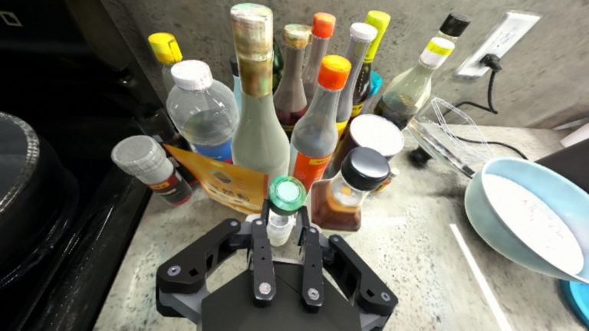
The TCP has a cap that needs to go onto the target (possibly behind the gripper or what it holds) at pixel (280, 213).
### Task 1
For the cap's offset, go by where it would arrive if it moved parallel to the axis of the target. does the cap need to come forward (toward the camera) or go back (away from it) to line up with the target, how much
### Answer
forward, 7 mm
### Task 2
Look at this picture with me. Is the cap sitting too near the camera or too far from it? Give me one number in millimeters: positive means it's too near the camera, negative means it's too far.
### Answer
-7 mm
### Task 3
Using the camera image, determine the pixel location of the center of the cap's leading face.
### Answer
[284, 199]
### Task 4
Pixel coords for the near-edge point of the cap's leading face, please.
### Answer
[281, 216]
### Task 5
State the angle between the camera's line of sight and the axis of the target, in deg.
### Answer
19°
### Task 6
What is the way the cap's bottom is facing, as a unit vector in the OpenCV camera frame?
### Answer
[-0.25, 0.57, 0.78]
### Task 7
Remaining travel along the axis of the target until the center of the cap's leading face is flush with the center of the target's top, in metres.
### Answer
Unclear from this far: about 0.022 to 0.046 m. A closer look would help.
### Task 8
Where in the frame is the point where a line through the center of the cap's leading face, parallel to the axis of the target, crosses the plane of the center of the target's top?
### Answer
[282, 209]
